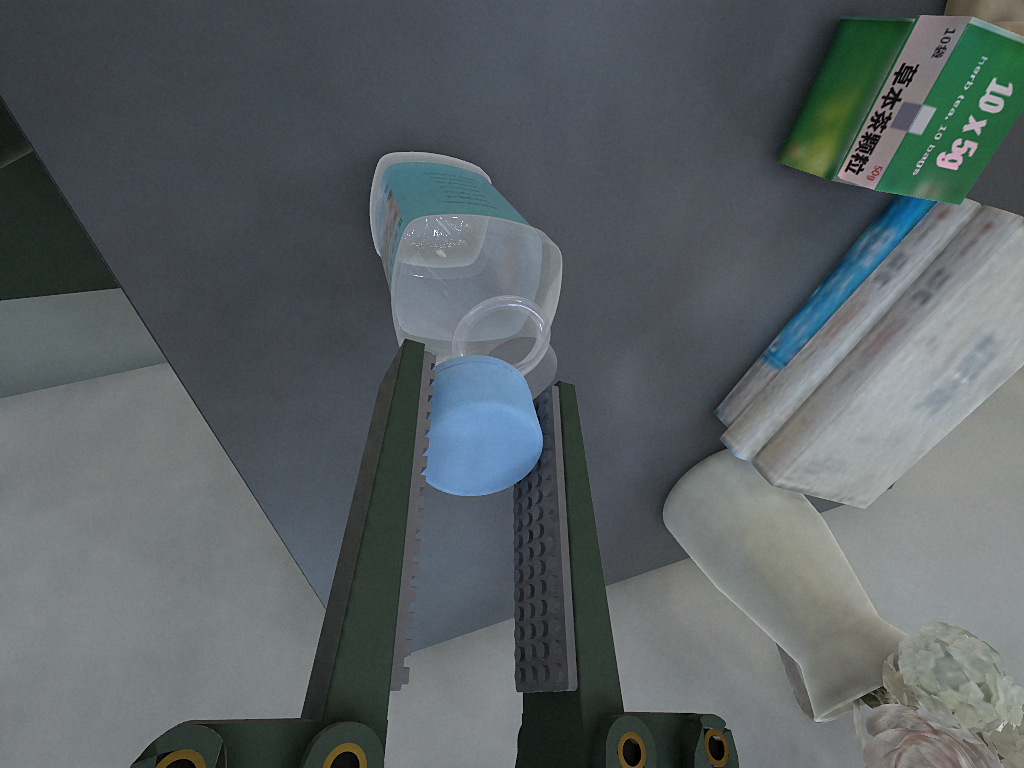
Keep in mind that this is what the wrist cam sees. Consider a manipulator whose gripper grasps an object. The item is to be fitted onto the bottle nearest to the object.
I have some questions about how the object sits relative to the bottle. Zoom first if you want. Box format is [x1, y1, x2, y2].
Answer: [300, 120, 710, 530]
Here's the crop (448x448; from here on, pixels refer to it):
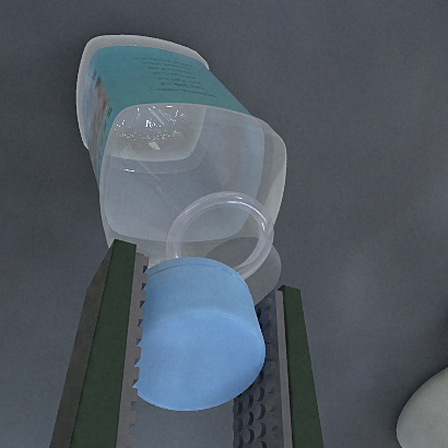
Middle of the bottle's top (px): (221, 244)
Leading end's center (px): (186, 309)
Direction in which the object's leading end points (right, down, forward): [-0.17, -0.61, 0.77]
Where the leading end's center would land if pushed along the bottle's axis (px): (159, 238)
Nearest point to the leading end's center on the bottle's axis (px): (258, 312)

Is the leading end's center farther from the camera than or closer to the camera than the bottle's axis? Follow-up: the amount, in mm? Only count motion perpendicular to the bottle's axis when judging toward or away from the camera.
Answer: 11.0 mm closer

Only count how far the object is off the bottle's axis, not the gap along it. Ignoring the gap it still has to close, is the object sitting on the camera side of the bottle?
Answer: Yes

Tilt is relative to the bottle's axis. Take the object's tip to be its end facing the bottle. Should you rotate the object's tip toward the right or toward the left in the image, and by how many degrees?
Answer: Toward the left, 7°

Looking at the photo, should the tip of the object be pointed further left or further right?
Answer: It should be pointed further left.
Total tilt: 7°
